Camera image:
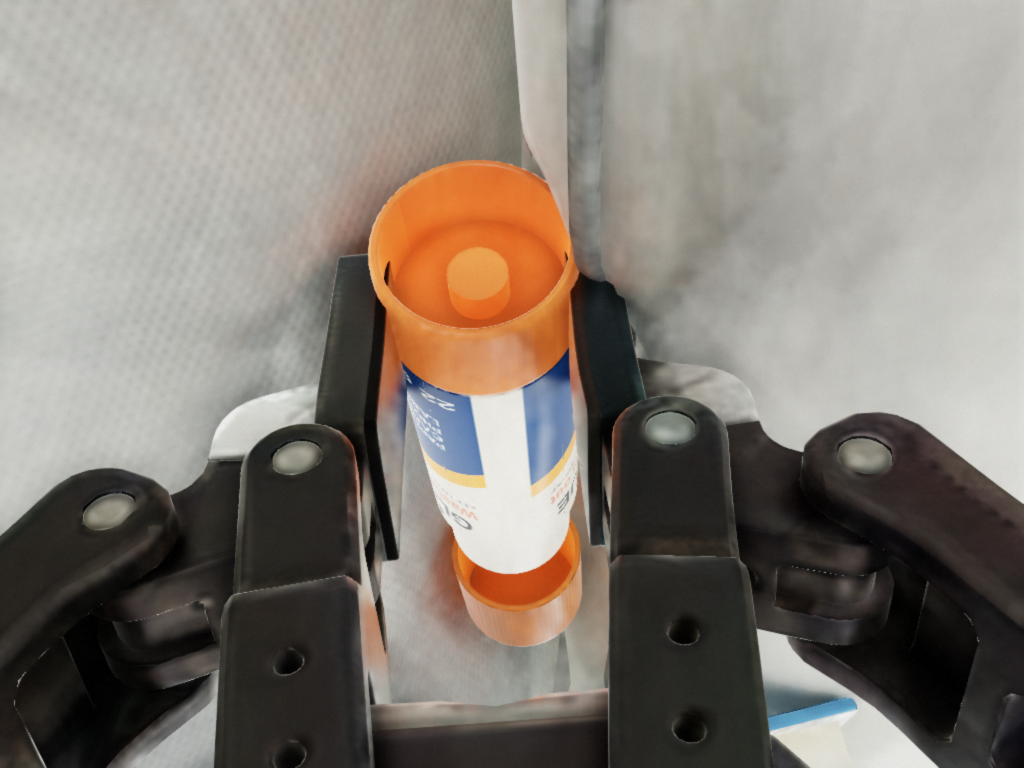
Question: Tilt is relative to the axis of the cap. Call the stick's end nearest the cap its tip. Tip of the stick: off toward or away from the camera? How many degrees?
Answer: Away, 4°
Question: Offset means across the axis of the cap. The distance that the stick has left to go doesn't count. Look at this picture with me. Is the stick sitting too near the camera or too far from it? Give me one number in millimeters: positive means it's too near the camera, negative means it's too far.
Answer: -2 mm
